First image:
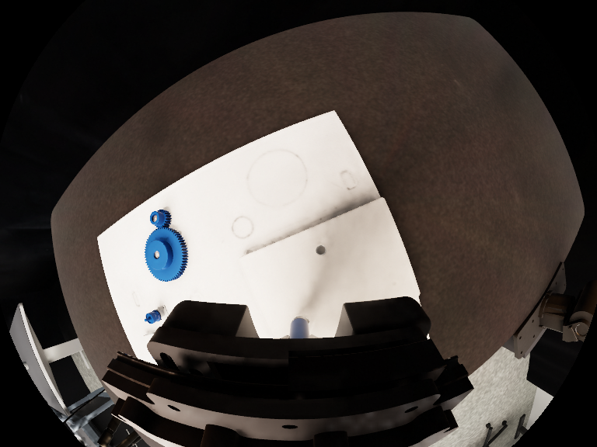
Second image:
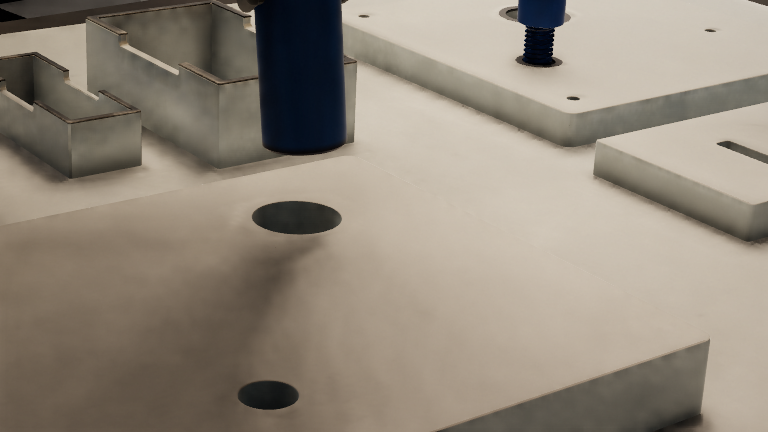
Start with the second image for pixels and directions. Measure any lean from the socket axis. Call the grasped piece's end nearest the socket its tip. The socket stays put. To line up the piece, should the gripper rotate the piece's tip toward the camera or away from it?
Rotate the tip 3° away from the camera.
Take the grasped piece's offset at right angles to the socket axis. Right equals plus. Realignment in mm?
-1.1 mm
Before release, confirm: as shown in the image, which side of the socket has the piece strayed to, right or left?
Right
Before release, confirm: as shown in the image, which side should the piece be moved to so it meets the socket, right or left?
Left
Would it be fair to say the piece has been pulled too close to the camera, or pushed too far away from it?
pulled
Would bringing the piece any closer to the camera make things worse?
Yes
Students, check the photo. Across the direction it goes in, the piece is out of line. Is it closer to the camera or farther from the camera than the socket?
Closer
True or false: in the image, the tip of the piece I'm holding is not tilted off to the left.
True
